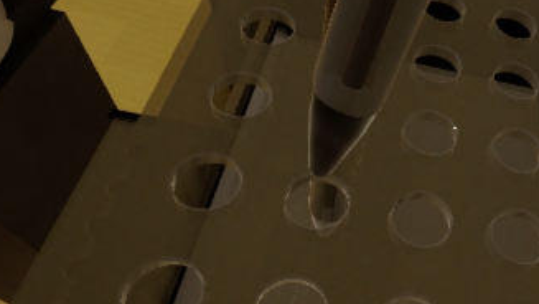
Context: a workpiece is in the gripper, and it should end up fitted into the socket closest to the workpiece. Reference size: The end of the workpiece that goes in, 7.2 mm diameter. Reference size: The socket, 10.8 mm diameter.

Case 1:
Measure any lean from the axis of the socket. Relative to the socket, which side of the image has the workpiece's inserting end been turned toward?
Left
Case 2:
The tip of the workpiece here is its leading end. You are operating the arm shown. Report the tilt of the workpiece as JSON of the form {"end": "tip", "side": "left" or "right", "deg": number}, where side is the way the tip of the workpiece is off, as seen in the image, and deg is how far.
{"end": "tip", "side": "left", "deg": 14}
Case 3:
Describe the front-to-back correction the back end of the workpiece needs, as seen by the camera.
Leaning toward the camera
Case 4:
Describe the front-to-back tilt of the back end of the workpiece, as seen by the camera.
Leaning away from the camera
